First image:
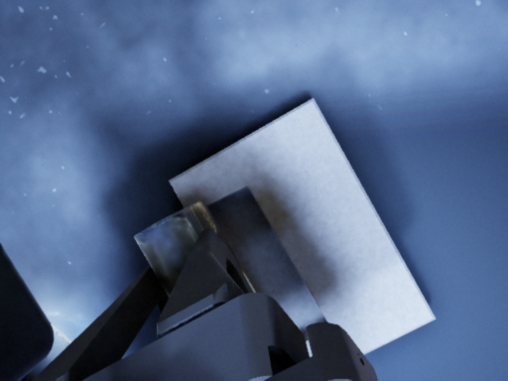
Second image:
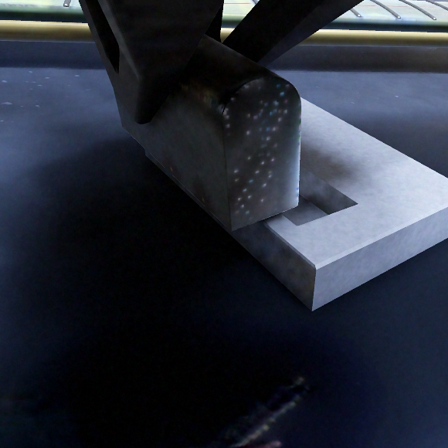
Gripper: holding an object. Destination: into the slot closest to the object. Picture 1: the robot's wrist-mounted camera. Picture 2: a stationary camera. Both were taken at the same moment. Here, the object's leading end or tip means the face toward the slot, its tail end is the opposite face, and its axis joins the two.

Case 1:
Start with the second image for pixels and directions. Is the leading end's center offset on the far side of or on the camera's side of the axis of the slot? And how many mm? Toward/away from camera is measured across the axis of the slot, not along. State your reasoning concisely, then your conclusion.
The second image: leading end at (202, 163), slot at (261, 164)
The first image: leading end at (222, 280), slot at (266, 268)
Let g be the gap along the axis, d the offset away from the second image's camera, and s the offset to the right in the second image
s ≈ -16.8 mm
In the second image it looks -0.5 mm out along the axis: 0.88 g + 0.47 d + 0.03 s = -0.5
In the first image it looks 10.1 mm out along the axis: 0.23 g - 0.92 d - 0.31 s = 10.1
Solving: g = 2.5 mm, d = -4.7 mm
=> camera's side, 4.7 mm
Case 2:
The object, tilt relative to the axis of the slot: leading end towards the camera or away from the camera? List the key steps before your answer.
If it were straight, the object would be seen about 62° from end-on
It's seen about 59° from end-on
Its tail end leans 62 - 59 = 3° towards the camera, so its leading end points away from the camera
=> away
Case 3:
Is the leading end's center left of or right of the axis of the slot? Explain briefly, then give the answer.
Leading end at (202, 163), slot at (261, 164)
Gap along the axis ≈ 2.6 mm
Pushed straight in, it lands at (203, 171)
Its miss has a component of 57.8 px left
Scale that way ≈ 3.45 px/mm
Offset = 57.8 / 3.45 = 16.8 mm
=> left
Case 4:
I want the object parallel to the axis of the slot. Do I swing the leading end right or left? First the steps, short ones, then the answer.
Leading end at (202, 163)
20 mm back along its center line: (194, 96)
If it were straight, that would be at (197, 95)
The difference has a component of 2.6 px left
At about 4.03 px/mm, that's 2.6 / 4.03 = 0.6 mm
Its tail end leans asin(0.6 / 20) = 2° that way, so its leading end points right
=> left
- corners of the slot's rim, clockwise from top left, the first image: (201, 208), (248, 182), (331, 329), (283, 353)
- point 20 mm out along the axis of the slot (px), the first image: (261, 281)
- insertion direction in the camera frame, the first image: [0.10, -0.08, 0.99]
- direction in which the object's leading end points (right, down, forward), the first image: [0.14, -0.13, 0.98]
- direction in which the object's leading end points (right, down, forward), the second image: [-0.09, 0.75, 0.65]
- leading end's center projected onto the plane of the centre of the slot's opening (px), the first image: (223, 278)
